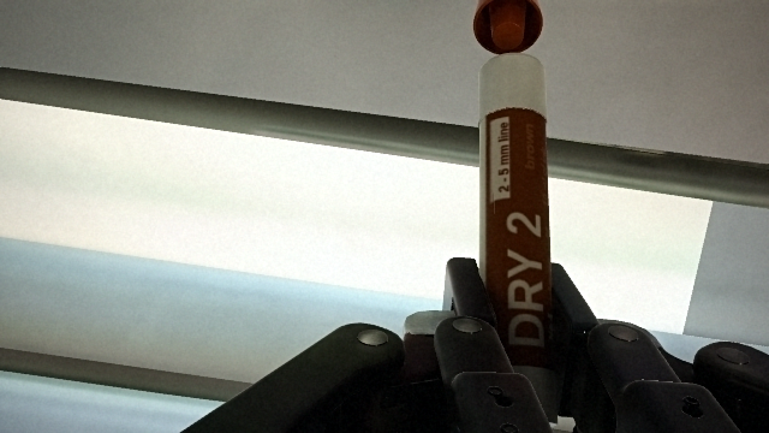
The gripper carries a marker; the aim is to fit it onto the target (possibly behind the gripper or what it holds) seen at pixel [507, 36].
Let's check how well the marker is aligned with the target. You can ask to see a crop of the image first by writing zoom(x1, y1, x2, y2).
zoom(410, 0, 590, 180)
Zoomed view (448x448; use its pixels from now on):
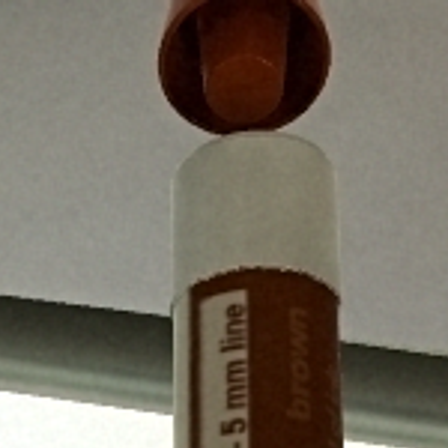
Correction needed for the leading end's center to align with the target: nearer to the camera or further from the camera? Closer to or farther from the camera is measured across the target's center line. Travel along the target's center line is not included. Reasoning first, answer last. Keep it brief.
Leading end at [252, 176], target at [244, 91]
Gap along the axis ≈ 6.2 mm
Pushed straight on, it lands at [251, 144]
Its miss has a component of 54.2 px further from the camera
Scale that way ≈ 7.95 px/mm
Offset = 54.2 / 7.95 = 6.8 mm
Answer: Nearer
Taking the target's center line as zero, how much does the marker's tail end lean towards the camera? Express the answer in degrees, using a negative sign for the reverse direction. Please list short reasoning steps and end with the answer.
If it were straight, the marker would be seen about 34° from end-on
It's seen about 55° from end-on
Its tail end leans 55 - 34 = 21° further from the camera, so its leading end points nearer to the camera
Answer: -21
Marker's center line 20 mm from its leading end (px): [256, 338]
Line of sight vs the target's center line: 31°
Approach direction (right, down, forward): [0.12, -0.73, 0.68]
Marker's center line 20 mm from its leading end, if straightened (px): [256, 291]
